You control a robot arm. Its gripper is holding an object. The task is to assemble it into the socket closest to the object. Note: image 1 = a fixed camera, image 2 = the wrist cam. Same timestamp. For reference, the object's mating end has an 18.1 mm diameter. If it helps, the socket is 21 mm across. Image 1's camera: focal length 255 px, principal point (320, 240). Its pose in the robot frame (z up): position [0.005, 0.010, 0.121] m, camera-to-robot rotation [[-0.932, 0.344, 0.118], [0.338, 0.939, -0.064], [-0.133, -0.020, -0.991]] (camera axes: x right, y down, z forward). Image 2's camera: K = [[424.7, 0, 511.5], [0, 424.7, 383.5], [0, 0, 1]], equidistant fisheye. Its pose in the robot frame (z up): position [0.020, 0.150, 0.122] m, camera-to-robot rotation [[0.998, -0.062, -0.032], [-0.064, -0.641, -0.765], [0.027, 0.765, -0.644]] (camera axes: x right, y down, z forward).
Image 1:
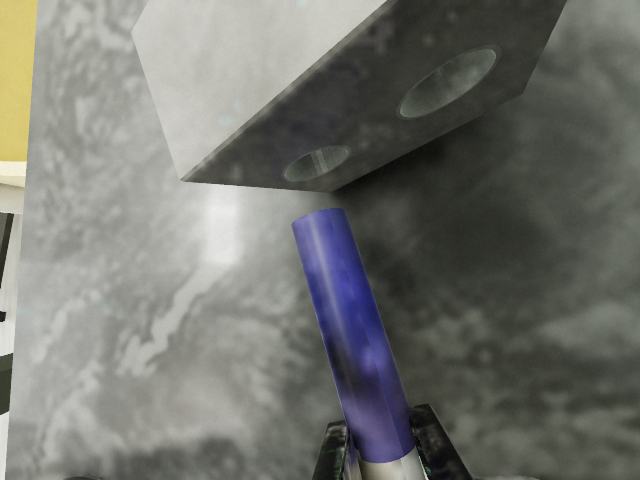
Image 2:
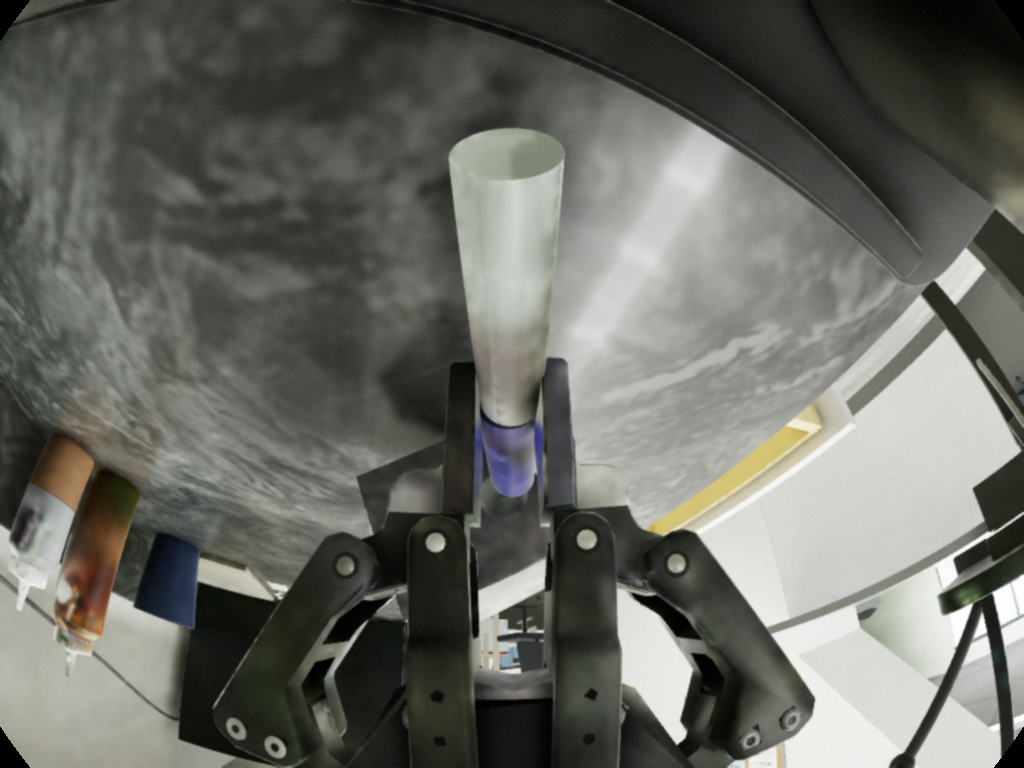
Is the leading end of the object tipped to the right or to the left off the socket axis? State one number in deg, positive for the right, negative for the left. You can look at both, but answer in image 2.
0

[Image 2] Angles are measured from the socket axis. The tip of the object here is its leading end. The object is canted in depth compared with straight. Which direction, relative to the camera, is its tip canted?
Away from the camera

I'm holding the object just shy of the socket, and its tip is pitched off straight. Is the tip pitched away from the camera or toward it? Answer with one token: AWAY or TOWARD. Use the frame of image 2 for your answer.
AWAY

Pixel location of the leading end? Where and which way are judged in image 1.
(318, 218)

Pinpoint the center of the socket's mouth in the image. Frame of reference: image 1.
(316, 165)

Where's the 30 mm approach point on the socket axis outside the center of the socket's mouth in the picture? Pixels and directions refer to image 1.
(349, 256)

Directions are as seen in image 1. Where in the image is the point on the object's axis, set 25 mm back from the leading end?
(343, 296)

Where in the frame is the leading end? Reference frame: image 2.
(512, 476)

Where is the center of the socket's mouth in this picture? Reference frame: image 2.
(503, 494)

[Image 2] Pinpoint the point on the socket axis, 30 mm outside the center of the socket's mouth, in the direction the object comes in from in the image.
(496, 460)

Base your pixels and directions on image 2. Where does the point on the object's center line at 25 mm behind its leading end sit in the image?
(509, 453)

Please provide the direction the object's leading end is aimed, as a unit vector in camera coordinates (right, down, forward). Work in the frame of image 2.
[0.04, 0.52, 0.85]

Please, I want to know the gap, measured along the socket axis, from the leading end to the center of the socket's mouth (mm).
15.6

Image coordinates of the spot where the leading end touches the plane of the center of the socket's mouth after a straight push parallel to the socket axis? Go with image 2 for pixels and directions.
(514, 492)

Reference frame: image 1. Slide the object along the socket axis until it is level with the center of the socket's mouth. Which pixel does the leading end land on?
(301, 172)

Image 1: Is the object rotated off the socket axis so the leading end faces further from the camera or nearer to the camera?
further

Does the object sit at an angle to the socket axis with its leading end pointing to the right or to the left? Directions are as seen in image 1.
right

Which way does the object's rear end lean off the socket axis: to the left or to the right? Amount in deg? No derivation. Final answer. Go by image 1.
2° left
